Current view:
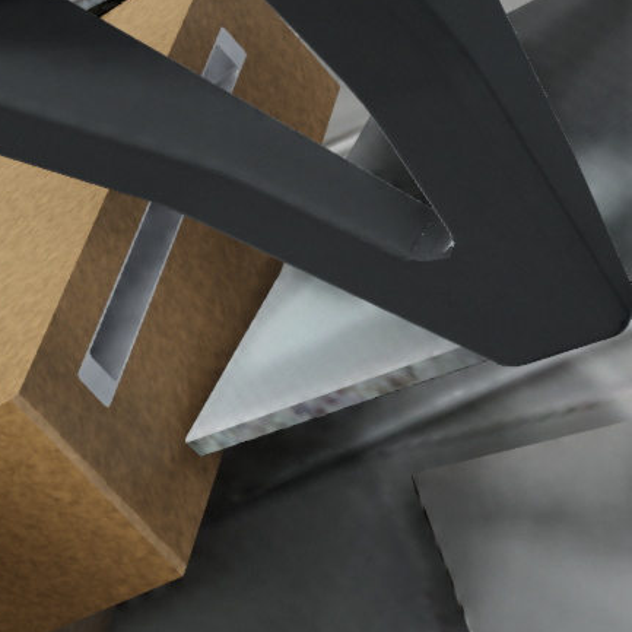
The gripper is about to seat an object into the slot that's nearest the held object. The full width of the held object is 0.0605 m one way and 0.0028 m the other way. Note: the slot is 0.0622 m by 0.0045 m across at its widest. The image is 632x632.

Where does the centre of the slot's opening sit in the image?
(171, 197)
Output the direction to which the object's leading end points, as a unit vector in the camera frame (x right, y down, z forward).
[-0.48, 0.30, 0.82]
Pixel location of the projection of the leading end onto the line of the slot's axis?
(236, 160)
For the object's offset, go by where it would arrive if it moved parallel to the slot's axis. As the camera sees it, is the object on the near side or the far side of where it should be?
the far side
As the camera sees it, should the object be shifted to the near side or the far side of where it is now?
the near side
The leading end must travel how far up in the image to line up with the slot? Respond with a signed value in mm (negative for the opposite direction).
12.7
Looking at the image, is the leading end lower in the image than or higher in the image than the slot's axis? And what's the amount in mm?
Lower, 12.7 mm
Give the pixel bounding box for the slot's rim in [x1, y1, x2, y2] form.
[88, 43, 239, 383]
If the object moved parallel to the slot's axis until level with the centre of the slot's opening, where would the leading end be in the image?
(239, 285)
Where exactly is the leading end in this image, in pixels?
(306, 250)
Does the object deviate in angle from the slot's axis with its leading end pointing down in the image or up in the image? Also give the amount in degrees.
Up, 2°
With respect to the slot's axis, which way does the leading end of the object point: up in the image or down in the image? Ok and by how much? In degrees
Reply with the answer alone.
Up, 2°
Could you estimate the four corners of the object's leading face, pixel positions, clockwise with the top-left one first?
(395, 71), (411, 86), (203, 455), (185, 438)
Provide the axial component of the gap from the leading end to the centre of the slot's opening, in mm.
9.8 mm
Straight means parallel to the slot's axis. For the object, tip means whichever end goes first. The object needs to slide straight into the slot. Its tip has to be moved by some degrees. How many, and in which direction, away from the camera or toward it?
17 degrees, toward the camera.
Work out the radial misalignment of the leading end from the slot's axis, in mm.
13.2 mm
